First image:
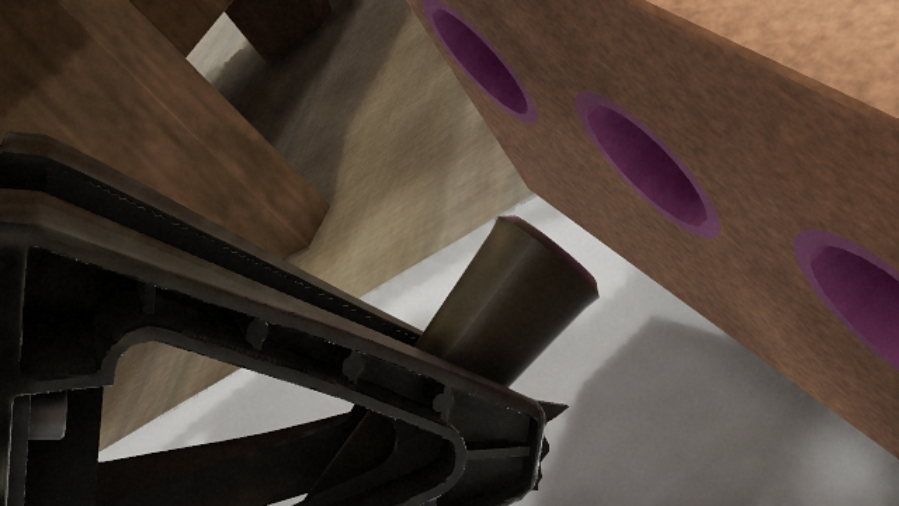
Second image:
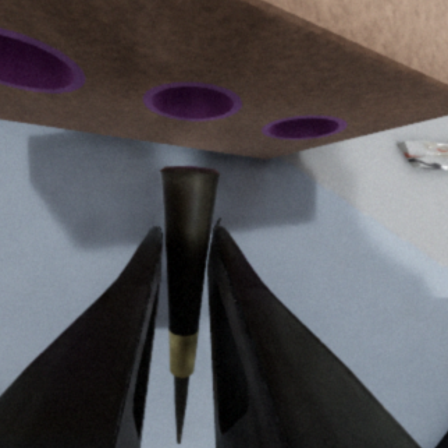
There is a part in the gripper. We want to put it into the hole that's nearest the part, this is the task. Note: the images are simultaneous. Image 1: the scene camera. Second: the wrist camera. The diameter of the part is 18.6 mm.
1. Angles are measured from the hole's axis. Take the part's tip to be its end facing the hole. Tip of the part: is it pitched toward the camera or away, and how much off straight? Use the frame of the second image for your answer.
Toward, 8°
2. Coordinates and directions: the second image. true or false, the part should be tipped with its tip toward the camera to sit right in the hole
false
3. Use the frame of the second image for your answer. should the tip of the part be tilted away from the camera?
yes
